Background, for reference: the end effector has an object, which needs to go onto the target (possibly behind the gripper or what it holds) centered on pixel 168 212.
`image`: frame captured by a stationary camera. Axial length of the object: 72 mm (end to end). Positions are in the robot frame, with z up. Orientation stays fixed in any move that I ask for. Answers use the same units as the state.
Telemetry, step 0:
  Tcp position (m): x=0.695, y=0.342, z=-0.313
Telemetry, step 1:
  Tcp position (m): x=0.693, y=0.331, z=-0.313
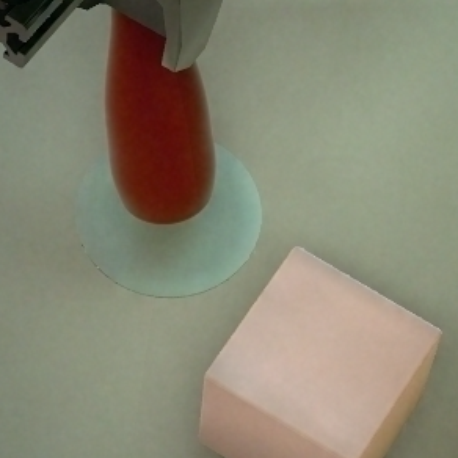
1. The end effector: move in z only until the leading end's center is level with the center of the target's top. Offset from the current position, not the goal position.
x=0.000, y=0.000, z=-0.008

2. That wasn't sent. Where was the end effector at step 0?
x=0.695, y=0.342, z=-0.313
